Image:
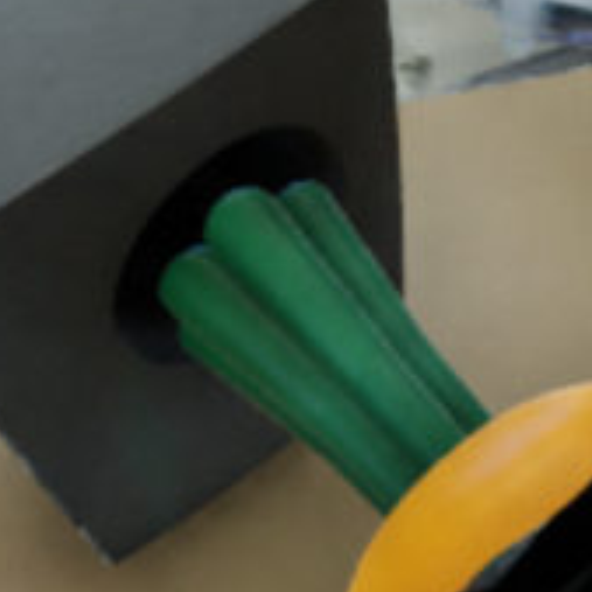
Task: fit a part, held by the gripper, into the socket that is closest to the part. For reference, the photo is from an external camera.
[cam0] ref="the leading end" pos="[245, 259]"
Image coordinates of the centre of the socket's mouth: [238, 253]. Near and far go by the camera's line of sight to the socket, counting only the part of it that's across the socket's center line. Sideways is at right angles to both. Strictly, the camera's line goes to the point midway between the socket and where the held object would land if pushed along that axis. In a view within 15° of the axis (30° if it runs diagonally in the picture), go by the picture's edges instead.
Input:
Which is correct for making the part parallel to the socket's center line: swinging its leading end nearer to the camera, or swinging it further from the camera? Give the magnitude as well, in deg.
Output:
7° nearer
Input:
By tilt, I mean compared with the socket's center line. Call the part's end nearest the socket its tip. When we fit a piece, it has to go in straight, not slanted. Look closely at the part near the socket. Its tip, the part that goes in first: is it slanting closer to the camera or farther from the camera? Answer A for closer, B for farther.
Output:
B
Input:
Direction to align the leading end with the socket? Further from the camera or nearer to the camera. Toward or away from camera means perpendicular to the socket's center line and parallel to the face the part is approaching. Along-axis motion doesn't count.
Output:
Further
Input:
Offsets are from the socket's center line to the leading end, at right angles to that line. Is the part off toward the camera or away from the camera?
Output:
toward the camera
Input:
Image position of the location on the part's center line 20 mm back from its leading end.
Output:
[367, 391]
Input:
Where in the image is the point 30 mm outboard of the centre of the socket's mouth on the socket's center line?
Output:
[447, 449]
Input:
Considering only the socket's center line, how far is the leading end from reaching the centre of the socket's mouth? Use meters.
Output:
0.0032 m
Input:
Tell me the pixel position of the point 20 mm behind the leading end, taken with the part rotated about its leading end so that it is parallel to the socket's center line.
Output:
[385, 391]
